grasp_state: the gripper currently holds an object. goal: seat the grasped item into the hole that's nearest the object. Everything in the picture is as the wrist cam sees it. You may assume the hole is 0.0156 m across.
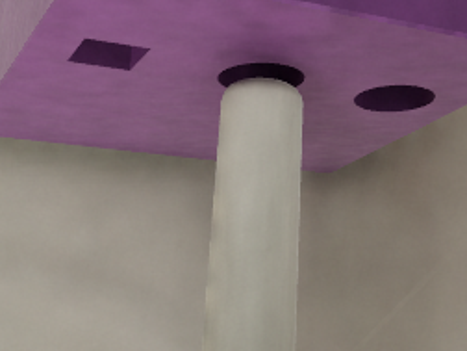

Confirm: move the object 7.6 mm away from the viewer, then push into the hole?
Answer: No. Swing the object's tail end 3 degrees to the right, pivoting on its leading end. Then make that move, and slide it straight in.
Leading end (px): (263, 87)
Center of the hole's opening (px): (261, 78)
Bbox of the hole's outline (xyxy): [217, 62, 304, 93]
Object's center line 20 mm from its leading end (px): (256, 207)
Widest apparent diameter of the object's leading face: 76 px
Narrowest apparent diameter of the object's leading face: 27 px
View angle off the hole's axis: 70 degrees
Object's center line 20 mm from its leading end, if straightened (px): (263, 208)
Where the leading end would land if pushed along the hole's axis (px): (262, 63)
